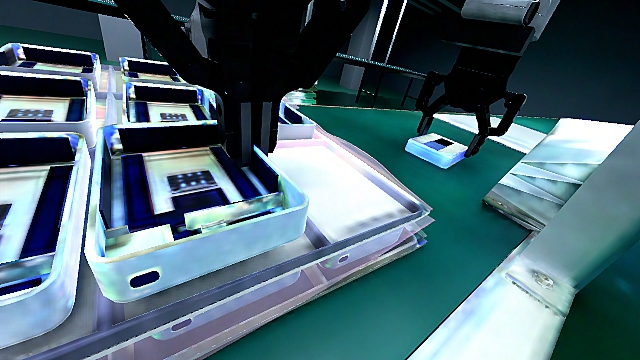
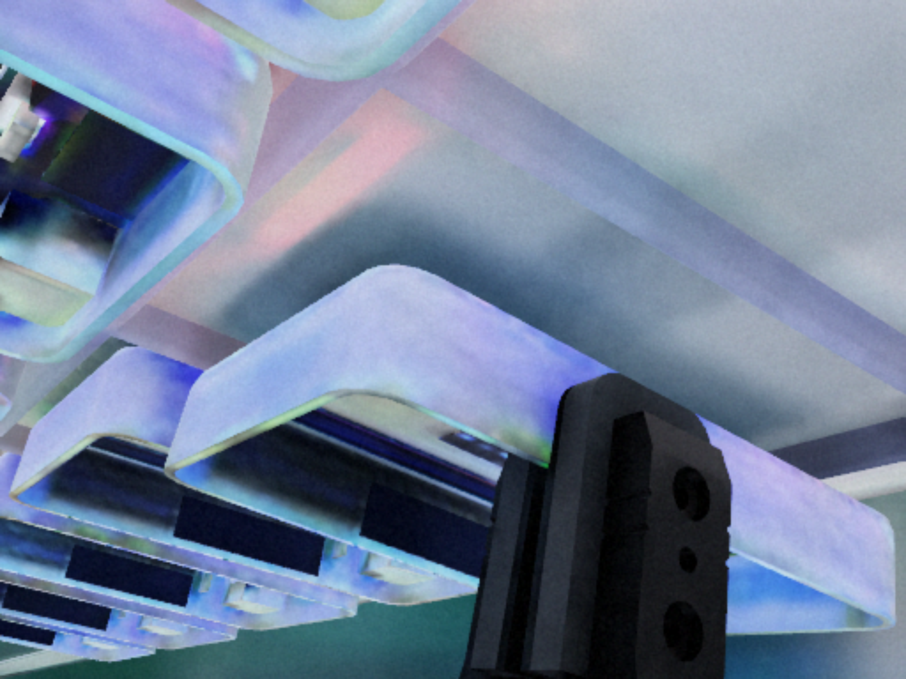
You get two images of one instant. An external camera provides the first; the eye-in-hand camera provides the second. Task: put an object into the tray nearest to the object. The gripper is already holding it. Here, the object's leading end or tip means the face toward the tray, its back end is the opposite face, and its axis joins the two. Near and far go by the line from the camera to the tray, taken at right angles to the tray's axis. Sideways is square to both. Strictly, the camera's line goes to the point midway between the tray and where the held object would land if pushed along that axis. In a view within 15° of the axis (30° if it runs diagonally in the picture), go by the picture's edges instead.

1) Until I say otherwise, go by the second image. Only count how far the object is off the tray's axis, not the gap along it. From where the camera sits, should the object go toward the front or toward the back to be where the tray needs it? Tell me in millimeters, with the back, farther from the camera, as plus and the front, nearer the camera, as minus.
-10.3 mm
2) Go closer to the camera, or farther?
Closer.
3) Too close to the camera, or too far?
Too far.
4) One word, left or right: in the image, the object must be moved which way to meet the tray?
left
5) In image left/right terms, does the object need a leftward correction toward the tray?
Yes
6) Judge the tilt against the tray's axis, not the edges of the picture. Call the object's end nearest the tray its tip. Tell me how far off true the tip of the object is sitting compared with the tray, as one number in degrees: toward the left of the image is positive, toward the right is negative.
-4°
